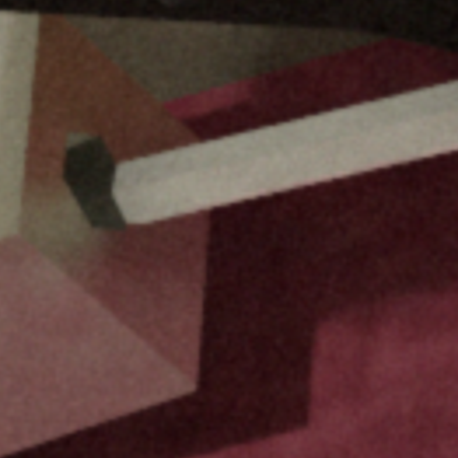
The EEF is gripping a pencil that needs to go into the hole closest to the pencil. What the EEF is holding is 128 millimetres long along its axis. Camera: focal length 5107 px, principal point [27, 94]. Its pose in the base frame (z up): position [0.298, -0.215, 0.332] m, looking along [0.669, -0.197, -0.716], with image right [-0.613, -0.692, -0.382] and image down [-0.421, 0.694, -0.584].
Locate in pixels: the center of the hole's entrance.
[96, 181]
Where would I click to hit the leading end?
[131, 193]
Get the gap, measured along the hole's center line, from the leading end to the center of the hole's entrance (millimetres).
1.7 mm
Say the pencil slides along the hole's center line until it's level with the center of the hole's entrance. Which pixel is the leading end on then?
[116, 198]
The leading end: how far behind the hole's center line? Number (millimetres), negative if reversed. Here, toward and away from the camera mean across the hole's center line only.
2.4
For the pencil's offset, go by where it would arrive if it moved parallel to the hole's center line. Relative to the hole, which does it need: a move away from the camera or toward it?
toward
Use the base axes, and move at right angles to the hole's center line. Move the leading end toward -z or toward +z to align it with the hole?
+z
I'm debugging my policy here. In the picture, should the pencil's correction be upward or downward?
Upward
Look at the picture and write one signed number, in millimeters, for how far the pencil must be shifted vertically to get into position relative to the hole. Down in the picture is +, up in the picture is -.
-2.1 mm
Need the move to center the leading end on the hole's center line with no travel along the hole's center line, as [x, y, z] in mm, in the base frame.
[0.5, 0.6, 3.1]
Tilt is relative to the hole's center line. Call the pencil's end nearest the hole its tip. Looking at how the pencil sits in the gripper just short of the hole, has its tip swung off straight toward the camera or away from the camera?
Its tip has swung 4.0° away from the camera.
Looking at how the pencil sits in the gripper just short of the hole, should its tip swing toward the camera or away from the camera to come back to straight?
Its tip should swing 4.0° toward the camera.
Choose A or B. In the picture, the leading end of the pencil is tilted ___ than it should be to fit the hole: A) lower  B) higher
B
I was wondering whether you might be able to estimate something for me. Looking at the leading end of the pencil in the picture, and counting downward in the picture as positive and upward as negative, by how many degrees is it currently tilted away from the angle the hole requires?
-5.4°
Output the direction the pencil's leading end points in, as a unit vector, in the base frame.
[0.78, 0.58, -0.23]
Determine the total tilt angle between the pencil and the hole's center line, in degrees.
6.7°
